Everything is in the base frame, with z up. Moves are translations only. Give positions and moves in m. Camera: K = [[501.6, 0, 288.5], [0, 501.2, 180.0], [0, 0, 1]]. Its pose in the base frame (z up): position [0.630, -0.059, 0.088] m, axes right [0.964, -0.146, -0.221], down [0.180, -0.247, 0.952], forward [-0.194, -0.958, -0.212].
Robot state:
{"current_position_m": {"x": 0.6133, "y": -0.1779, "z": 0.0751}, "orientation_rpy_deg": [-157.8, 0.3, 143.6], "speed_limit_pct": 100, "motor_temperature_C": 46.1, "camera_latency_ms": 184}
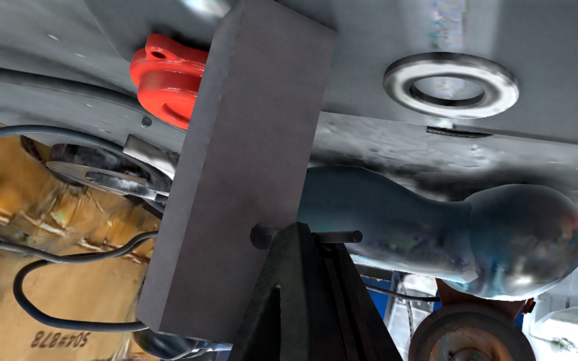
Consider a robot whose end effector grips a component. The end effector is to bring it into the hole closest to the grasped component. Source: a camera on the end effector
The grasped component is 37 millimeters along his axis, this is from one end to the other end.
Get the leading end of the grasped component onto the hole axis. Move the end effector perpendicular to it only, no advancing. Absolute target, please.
{"x": 0.6101, "y": -0.1756, "z": 0.0755}
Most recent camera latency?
184 ms
